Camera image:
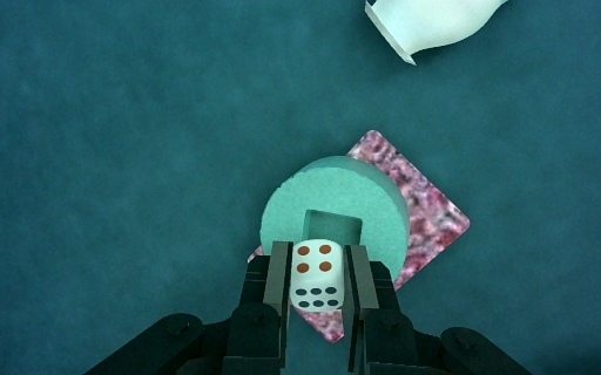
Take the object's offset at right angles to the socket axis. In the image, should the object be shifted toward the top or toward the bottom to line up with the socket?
Toward the bottom

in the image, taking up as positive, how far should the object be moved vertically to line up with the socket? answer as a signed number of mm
-2 mm

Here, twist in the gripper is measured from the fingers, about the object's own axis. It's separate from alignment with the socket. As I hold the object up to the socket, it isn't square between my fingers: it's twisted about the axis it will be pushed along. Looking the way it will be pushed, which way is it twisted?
Counterclockwise

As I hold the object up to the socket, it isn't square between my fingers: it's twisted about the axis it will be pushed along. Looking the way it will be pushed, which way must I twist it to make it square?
Clockwise

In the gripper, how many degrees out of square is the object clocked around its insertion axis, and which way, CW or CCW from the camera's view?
10° CCW

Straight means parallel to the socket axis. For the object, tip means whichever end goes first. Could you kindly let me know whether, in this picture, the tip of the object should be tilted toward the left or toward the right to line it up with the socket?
The tip should be tilted toward the right.

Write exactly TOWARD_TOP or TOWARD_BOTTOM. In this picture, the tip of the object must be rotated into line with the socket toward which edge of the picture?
TOWARD_BOTTOM

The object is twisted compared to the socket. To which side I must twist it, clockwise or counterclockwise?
Clockwise

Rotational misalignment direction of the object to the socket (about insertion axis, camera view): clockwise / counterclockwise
counterclockwise
